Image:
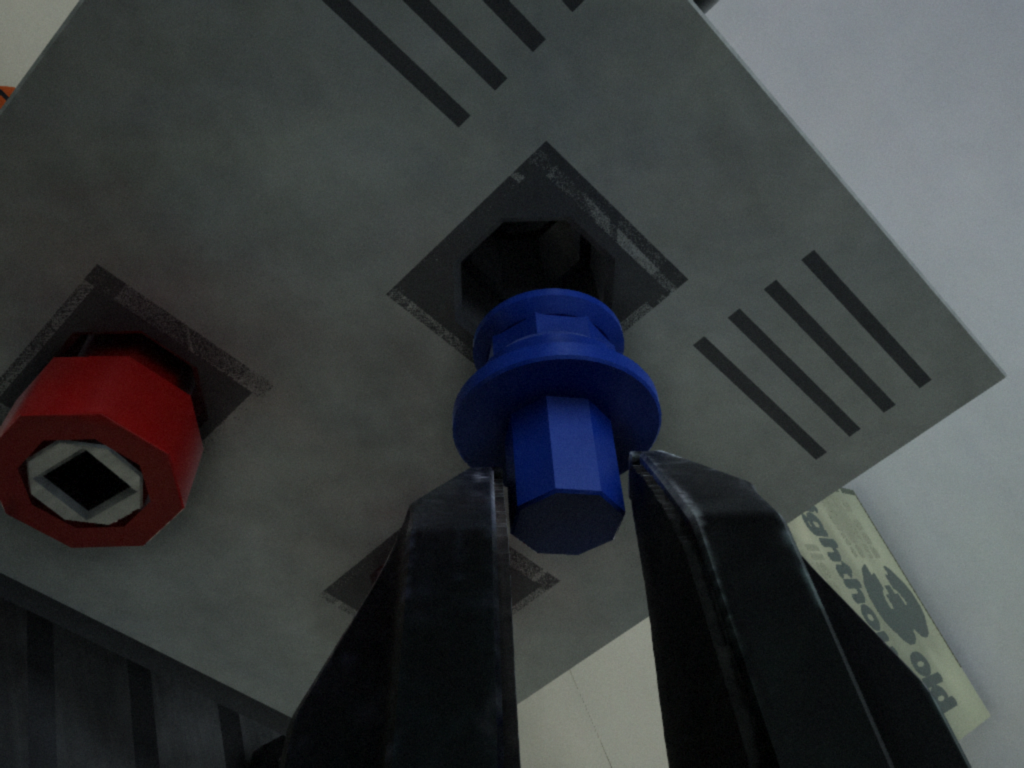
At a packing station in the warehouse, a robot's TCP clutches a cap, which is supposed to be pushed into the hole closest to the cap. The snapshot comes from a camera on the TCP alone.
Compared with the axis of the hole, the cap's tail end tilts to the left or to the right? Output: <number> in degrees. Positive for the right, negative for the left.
-2

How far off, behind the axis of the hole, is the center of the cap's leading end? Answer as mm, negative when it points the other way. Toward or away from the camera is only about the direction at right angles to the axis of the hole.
0.3

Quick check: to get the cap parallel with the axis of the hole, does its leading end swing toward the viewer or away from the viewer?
away

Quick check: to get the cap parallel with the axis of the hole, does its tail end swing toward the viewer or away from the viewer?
toward

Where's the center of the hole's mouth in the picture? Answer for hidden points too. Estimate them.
(533, 288)

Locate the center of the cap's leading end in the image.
(546, 334)

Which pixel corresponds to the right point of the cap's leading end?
(617, 324)

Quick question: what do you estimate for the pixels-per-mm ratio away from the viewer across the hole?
6.7

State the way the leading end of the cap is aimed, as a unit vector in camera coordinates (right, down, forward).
[-0.05, -0.72, 0.69]

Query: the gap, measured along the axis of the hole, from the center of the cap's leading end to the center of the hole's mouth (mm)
10.7 mm

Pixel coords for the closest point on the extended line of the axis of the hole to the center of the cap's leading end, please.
(540, 332)

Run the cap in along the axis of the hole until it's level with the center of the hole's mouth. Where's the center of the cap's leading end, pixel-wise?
(539, 289)

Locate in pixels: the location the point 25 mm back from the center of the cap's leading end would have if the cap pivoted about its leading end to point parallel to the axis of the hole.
(569, 468)
